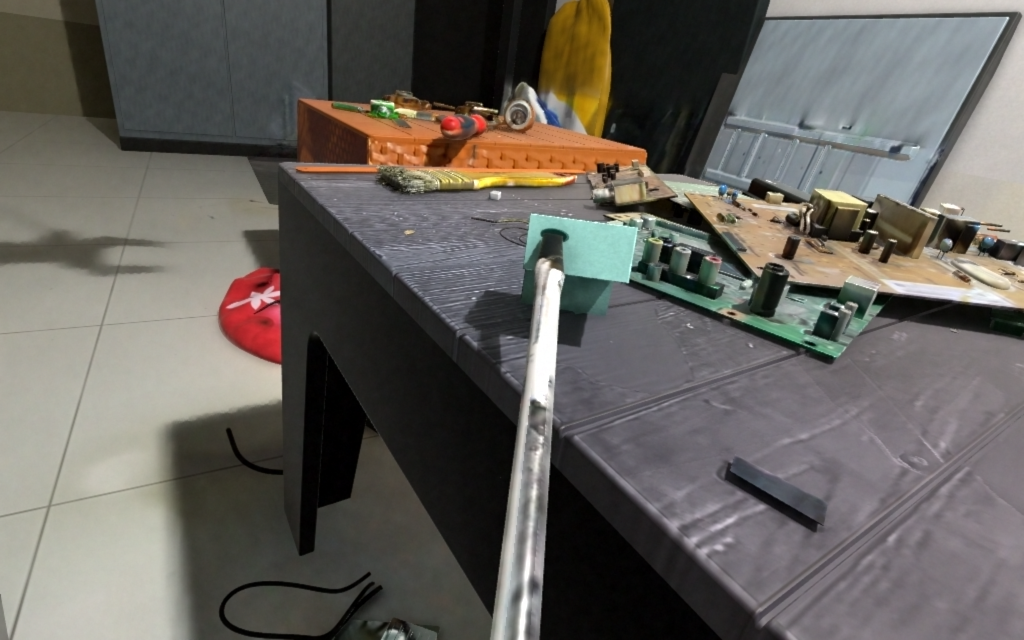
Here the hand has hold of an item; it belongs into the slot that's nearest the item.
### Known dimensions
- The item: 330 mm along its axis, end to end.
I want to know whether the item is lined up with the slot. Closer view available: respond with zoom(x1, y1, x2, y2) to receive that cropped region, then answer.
zoom(500, 180, 600, 280)
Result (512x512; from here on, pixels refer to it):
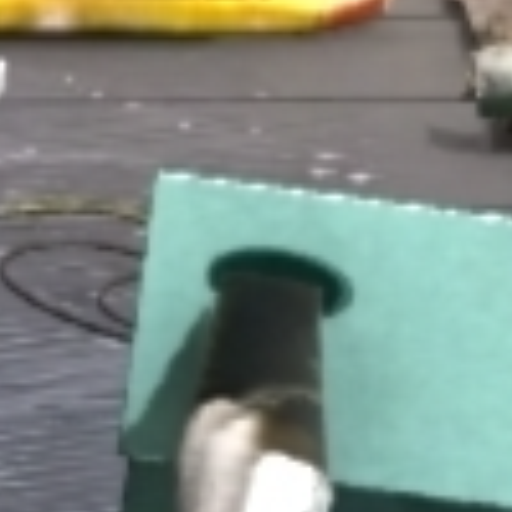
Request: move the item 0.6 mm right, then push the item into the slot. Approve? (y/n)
No. Swing the item's back end 3° right and 28° up in the image, pivoting on its leading end. Then make that move, and guide it straight in.
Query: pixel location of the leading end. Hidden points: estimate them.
(270, 281)
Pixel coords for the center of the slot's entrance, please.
(279, 283)
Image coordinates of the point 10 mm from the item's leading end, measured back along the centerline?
(263, 358)
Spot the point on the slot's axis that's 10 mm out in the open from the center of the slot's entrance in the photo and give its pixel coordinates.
(281, 284)
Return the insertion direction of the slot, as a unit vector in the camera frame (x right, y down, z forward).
[0.07, -0.17, 0.98]
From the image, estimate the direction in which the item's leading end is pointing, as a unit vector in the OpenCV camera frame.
[0.11, -0.61, 0.79]
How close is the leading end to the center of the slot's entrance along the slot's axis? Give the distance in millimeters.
Hard to tell when looking along the axis: probably 0 to 9 mm. A side view would settle it.
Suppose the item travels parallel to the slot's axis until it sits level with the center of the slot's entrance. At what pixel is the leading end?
(270, 281)
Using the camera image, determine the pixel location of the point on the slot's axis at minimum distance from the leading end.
(279, 283)
